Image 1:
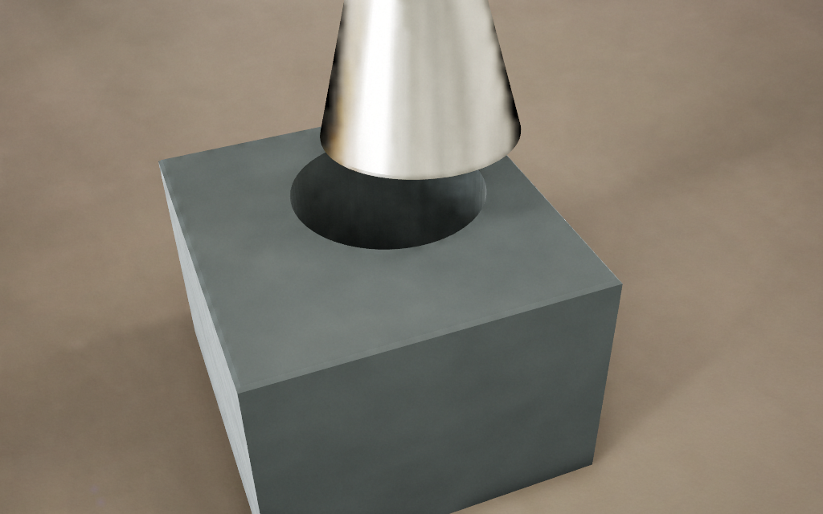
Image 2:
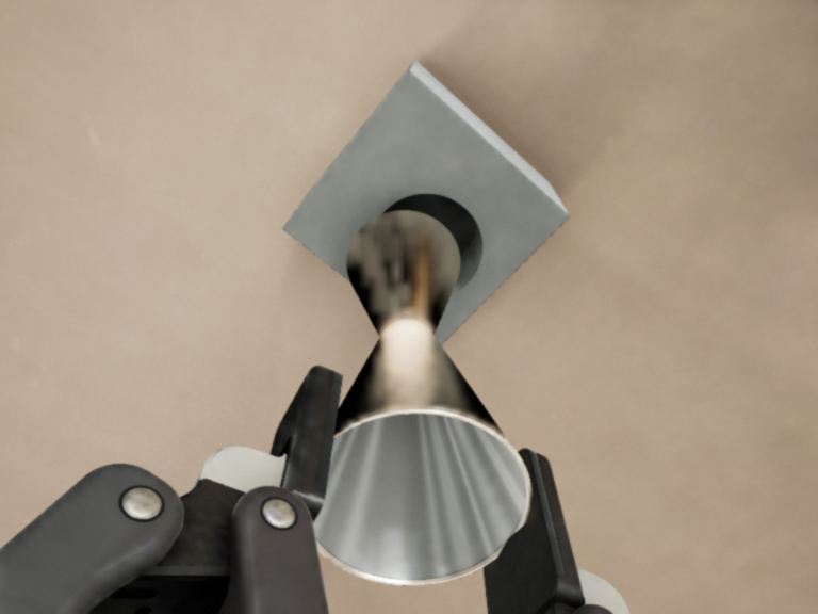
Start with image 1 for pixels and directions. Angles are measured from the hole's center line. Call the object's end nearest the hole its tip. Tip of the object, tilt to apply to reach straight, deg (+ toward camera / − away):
-5.4°
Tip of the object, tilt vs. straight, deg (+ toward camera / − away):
5.4°
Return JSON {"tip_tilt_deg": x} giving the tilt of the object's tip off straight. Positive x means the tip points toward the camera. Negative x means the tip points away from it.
{"tip_tilt_deg": 5.4}
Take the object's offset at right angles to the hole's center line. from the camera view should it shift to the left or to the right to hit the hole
to the left
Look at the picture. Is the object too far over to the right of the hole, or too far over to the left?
right
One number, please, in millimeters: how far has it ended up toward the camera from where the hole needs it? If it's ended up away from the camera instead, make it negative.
+4 mm
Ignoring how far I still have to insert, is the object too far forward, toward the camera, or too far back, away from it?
It's too far forward.
